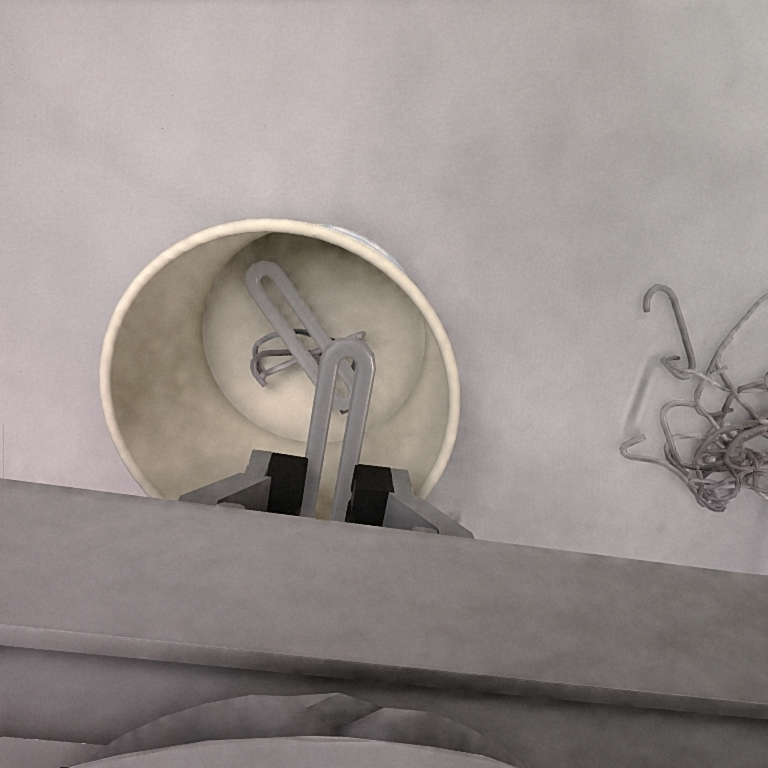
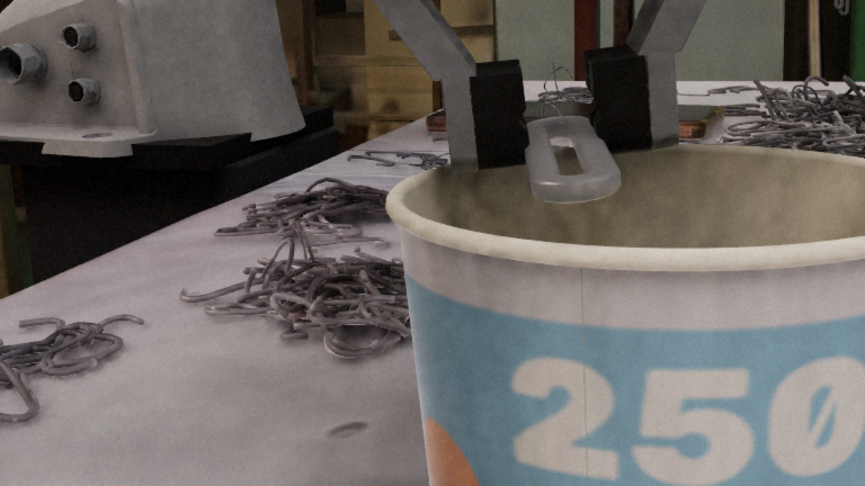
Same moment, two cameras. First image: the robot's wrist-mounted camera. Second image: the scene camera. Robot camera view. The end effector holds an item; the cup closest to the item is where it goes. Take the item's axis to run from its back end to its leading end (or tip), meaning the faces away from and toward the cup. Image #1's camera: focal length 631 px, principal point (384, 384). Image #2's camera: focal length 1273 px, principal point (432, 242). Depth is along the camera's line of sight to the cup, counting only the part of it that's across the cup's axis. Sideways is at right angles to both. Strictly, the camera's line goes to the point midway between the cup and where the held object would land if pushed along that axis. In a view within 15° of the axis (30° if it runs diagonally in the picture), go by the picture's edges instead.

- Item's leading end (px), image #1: (333, 445)
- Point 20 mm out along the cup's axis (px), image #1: (261, 438)
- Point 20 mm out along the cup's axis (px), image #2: (666, 69)
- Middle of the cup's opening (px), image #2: (665, 186)
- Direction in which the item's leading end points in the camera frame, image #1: [-0.06, -0.32, 0.95]
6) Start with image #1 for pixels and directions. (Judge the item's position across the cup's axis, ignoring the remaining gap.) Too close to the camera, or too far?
Too far.
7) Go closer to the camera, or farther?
Closer.
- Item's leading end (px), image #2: (566, 164)
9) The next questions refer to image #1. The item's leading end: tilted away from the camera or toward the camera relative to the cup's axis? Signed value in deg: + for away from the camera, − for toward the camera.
3
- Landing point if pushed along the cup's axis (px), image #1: (335, 440)
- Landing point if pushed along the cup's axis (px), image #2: (566, 181)
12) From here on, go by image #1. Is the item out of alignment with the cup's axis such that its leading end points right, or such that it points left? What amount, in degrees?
Left, 5°
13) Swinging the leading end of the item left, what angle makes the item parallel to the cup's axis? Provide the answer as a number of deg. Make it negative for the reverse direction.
-5
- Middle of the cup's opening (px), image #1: (278, 406)
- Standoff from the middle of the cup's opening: 2.9 mm
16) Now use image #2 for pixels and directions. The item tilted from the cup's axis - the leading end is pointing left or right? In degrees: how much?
Right, 5°
